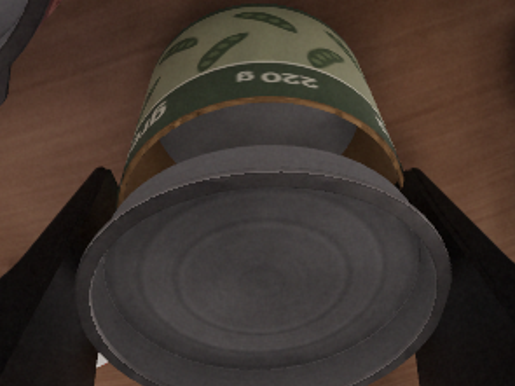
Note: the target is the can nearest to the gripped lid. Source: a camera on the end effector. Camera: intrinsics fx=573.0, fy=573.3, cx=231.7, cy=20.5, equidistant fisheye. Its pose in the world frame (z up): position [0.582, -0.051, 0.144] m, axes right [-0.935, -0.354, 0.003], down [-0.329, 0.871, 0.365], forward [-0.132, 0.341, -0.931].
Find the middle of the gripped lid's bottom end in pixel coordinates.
(262, 275)
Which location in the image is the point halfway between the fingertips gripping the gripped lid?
(253, 180)
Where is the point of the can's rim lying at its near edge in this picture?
(255, 102)
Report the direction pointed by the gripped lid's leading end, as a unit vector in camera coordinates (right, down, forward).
[0.00, -0.37, 0.93]
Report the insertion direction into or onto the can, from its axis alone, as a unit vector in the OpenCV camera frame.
[0.00, -0.37, 0.93]
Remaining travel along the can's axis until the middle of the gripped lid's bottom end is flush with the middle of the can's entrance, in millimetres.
19.8 mm
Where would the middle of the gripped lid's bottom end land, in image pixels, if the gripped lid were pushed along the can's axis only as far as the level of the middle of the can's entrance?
(258, 206)
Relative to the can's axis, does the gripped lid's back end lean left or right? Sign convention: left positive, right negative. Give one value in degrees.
0
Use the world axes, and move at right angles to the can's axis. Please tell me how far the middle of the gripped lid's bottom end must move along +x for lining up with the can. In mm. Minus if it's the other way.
-3.0
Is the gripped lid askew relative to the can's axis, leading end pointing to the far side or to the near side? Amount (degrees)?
0°
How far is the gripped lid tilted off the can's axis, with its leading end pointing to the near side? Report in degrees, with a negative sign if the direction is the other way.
0
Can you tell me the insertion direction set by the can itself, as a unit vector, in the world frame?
[0.00, 0.00, -1.00]
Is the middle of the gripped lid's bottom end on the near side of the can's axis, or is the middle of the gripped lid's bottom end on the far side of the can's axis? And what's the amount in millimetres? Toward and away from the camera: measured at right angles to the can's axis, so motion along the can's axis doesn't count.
5.1 mm to the near side
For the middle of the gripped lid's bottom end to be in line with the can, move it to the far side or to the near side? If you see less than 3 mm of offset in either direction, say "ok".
Far side
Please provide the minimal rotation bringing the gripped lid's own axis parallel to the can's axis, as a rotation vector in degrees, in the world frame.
[0, 0, 0]
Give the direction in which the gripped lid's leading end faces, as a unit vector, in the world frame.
[0.00, 0.00, -1.00]
